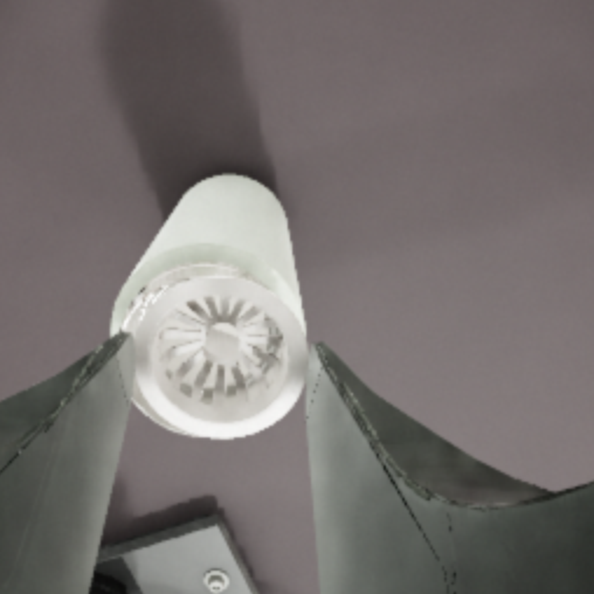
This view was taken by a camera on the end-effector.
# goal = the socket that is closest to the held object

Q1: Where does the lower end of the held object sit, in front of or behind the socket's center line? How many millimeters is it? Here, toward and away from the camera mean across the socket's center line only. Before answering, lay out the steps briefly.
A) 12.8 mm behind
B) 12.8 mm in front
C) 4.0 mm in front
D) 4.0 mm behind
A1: Leading end at [223, 334], socket at [202, 360]
Gap along the axis ≈ 9.3 mm
Pushed straight in, it lands at [225, 322]
Its miss has a component of 42.1 px toward the viewer
Scale that way ≈ 3.28 px/mm
Offset = 42.1 / 3.28 = 12.8 mm
Answer: B
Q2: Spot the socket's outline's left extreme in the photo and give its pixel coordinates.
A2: [119, 345]
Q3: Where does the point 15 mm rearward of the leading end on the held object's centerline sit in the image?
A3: [220, 358]
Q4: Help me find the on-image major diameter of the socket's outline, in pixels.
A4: 167 px
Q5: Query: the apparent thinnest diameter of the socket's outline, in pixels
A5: 151 px
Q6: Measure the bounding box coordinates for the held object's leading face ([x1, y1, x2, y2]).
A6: [165, 279, 282, 387]
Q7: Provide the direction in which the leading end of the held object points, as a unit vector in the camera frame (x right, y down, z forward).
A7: [0.08, -0.35, 0.93]
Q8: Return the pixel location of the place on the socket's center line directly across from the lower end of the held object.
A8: [199, 375]
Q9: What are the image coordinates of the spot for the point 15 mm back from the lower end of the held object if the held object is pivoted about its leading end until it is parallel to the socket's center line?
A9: [220, 358]
